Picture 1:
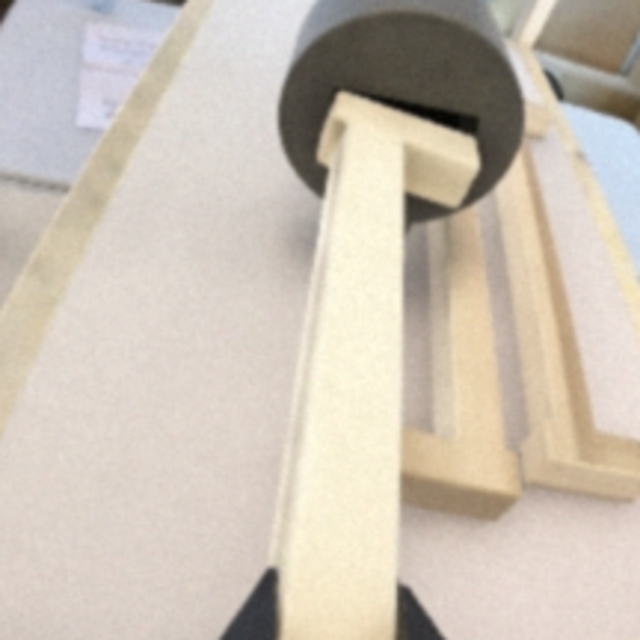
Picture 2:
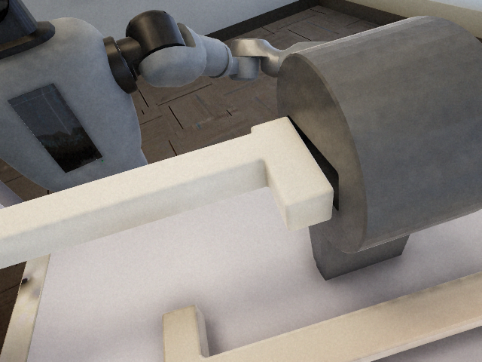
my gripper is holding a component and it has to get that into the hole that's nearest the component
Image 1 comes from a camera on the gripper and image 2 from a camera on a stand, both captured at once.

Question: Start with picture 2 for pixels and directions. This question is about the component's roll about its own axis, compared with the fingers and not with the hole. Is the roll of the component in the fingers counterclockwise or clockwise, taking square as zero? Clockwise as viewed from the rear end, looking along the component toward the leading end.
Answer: clockwise
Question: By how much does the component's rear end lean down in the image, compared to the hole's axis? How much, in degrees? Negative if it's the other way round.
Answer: -1
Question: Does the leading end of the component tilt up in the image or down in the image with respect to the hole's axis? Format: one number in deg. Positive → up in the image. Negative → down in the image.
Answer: -1
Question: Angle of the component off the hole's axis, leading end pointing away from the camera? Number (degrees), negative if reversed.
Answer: -1
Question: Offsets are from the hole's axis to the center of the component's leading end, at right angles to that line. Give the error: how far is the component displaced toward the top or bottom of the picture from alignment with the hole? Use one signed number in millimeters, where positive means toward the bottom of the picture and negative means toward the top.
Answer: +2 mm
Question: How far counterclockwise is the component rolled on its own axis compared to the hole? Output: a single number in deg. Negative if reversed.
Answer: -8
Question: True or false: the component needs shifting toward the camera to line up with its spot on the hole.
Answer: True
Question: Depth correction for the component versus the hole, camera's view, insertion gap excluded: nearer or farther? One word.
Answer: nearer
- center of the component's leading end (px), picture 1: (398, 135)
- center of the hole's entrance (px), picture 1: (401, 127)
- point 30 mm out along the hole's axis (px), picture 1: (402, 187)
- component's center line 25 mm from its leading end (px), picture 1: (397, 184)
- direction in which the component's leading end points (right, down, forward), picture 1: [0.07, -0.55, 0.84]
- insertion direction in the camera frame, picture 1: [0.05, -0.55, 0.83]
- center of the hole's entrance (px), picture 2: (309, 157)
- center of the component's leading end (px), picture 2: (308, 163)
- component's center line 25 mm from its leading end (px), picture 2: (244, 182)
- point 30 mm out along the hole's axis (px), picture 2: (231, 182)
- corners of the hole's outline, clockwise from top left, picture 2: (286, 113), (338, 173), (338, 212), (291, 147)
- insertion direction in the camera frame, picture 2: [0.95, -0.30, 0.05]
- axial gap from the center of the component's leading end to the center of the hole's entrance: 1 mm
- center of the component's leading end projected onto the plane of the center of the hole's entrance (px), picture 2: (310, 162)
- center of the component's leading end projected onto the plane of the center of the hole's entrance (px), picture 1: (398, 134)
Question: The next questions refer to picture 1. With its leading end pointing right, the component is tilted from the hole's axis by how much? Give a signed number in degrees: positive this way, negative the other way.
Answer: 1
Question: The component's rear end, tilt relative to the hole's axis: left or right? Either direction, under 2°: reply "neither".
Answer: neither
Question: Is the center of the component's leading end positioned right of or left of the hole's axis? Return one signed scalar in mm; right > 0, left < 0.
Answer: -1
